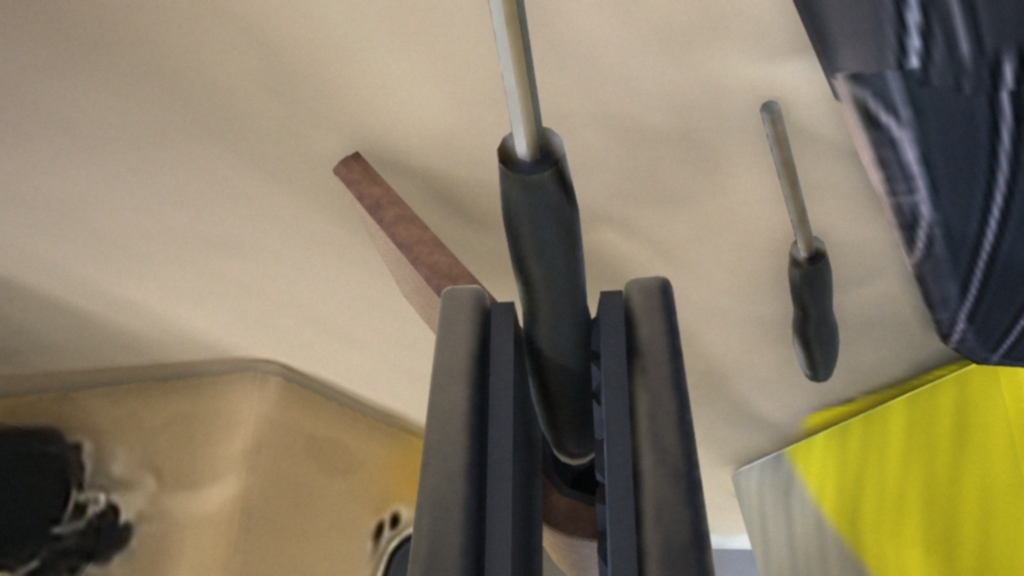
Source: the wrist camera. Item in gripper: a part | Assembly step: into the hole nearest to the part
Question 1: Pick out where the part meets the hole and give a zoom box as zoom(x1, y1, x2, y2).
zoom(410, 230, 730, 550)
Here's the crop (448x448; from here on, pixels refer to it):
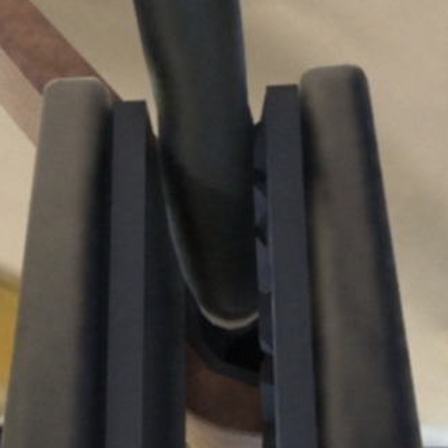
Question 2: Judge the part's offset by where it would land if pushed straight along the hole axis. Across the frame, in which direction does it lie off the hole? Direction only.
left
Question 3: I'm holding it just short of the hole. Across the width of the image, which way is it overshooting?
To the left.
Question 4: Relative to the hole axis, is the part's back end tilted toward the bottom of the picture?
no
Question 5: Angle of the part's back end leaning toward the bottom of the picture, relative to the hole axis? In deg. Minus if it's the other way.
-12
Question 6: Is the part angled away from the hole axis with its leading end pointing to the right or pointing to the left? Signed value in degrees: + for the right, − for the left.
0
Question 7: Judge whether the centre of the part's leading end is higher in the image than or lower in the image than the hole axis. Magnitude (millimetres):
1 mm lower
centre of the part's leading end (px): (232, 299)
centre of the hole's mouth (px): (260, 300)
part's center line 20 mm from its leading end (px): (210, 162)
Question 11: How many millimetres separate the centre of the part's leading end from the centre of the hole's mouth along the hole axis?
Hard to tell from nearly end-on: probably 0 to 11 mm. A side view would help.
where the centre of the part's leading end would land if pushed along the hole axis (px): (234, 307)
